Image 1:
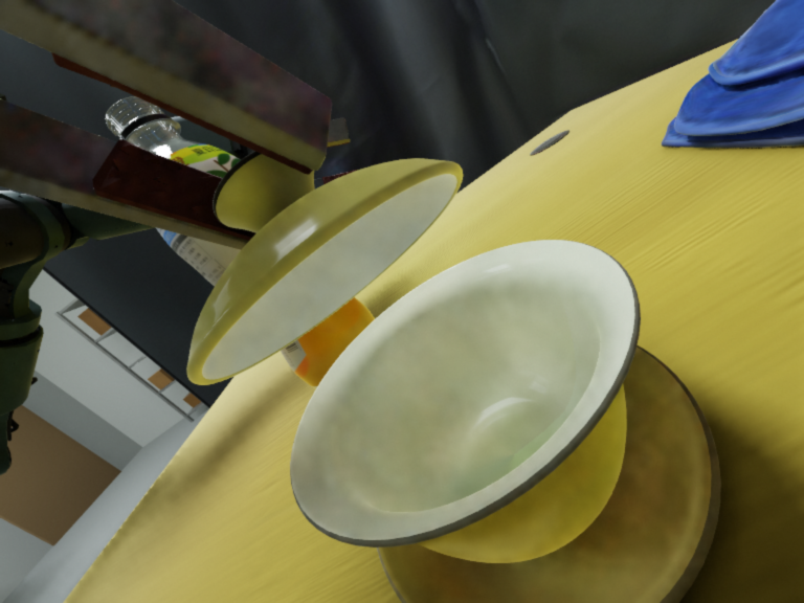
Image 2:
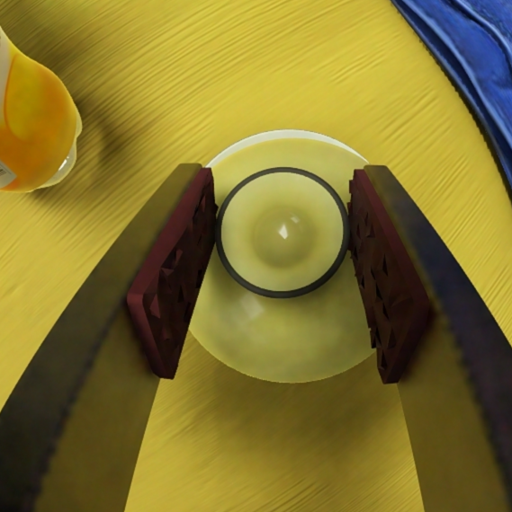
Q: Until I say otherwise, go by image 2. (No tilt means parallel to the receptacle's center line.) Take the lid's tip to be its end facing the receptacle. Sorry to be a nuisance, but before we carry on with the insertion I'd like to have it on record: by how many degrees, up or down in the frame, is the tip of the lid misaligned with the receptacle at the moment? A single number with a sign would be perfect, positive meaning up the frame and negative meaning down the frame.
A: -11°

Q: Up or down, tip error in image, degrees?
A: Down 11°

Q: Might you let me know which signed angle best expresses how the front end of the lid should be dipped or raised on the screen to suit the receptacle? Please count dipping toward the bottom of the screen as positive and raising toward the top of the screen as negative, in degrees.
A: -11°

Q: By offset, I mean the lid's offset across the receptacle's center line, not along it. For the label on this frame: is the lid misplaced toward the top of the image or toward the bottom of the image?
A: Bottom

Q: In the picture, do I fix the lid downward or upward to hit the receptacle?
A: Fix it upward in the picture.

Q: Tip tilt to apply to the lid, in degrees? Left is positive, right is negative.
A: +15°

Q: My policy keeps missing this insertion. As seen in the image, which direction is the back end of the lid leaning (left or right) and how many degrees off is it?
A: Left, 15 degrees

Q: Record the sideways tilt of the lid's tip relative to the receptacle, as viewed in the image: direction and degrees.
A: Right, 15°

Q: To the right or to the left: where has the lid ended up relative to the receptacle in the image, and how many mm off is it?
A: To the left, 8.3 mm
